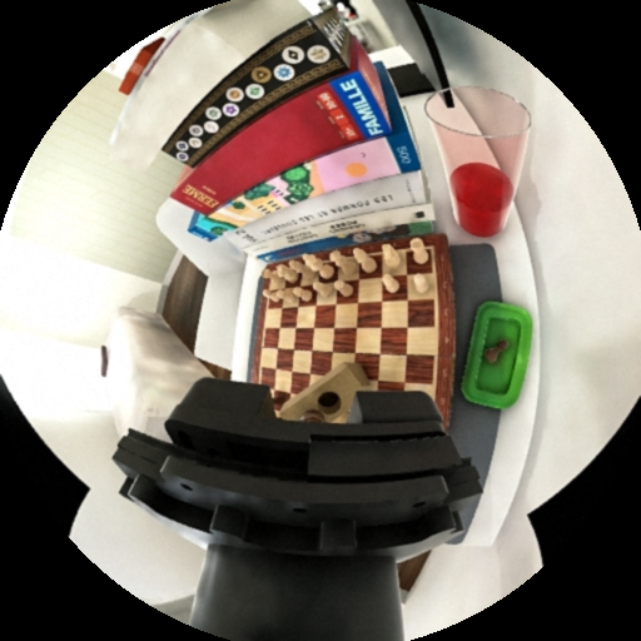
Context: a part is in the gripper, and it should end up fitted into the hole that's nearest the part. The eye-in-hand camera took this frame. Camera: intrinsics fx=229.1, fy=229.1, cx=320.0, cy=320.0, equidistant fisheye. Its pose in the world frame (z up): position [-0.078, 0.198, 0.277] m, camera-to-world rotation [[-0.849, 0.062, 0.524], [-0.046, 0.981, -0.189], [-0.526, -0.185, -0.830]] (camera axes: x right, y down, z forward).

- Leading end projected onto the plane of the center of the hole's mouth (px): [312, 415]
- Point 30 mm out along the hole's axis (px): [331, 414]
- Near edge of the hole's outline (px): [328, 391]
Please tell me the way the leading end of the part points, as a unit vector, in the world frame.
[0.54, -0.07, -0.84]
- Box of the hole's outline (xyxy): [317, 391, 341, 414]
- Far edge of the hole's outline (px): [330, 414]
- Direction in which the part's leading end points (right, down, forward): [-0.01, 0.11, 0.99]
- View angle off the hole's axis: 16°
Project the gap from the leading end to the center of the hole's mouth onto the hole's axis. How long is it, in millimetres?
Hard to tell from this far: roughly 6 to 26 mm. A closer look would help.
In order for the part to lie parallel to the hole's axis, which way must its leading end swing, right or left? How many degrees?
Unclear from this view: somewhere between 21° left and 29° right. I'd look again from closer, or from another side.
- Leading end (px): [312, 419]
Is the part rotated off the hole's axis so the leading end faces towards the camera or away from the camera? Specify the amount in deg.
Can't tell exactly from this view: somewhere between 19° towards and 31° away. A closer look or another angle would help.
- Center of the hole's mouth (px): [329, 403]
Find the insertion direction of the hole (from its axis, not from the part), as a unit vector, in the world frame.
[0.55, -0.09, -0.83]
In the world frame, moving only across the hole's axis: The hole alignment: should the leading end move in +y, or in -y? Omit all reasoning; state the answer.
-y
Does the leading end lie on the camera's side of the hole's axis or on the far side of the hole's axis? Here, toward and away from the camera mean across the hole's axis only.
Far side
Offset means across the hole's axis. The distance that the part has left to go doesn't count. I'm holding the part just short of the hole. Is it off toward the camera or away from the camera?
It's off away from the camera.
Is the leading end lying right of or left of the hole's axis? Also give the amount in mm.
14 mm left
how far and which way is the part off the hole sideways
14 mm left
